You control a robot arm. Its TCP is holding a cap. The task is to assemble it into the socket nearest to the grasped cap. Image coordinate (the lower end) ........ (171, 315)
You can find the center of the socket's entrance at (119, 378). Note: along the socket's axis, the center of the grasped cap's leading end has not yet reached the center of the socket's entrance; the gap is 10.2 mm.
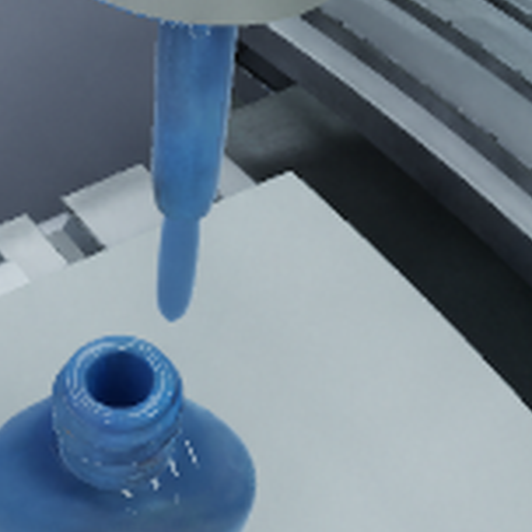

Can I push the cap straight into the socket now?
Not yet. Tilt the cap's upper end 2° away from the camera, pivoting on its lower end. Shift the cap 4 mm left. Then push it straight in.

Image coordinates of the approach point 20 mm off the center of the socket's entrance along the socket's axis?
(124, 224)

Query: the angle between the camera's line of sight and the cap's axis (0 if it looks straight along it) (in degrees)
37

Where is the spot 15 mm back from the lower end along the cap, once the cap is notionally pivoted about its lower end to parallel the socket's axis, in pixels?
(183, 180)

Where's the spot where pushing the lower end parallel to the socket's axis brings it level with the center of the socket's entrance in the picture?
(164, 386)
